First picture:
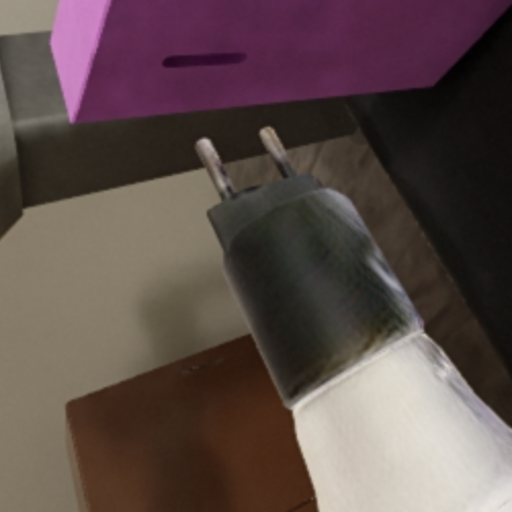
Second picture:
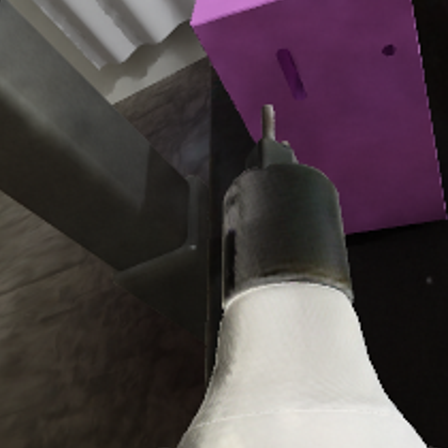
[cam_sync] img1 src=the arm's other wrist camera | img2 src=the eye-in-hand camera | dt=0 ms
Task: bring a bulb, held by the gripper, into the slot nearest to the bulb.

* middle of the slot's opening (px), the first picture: [206, 60]
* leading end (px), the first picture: [234, 135]
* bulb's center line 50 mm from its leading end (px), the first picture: [327, 316]
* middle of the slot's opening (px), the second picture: [291, 75]
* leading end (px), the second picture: [276, 126]
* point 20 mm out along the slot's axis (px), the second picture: [291, 115]
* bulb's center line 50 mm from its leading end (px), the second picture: [285, 261]
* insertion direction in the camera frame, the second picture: [0.06, -0.77, 0.64]
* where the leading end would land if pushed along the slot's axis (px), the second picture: [277, 87]
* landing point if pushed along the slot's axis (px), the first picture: [209, 74]
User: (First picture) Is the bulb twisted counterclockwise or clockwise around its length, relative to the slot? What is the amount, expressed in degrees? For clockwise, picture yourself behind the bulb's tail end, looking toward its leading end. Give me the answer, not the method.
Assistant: clockwise, 2 deg
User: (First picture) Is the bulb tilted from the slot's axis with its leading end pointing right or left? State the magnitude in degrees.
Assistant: left, 5 deg
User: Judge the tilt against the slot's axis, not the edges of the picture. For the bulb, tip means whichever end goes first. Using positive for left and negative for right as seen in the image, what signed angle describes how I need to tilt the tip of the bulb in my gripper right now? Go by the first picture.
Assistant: -5°
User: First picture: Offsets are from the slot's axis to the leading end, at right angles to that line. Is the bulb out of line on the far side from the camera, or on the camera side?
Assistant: On the far side from the camera, 7 mm.
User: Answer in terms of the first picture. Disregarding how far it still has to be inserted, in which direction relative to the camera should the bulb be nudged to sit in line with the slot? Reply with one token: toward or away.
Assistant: toward
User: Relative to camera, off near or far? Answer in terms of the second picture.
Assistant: Far
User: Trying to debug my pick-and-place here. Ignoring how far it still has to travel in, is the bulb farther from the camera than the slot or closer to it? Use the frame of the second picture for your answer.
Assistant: Farther
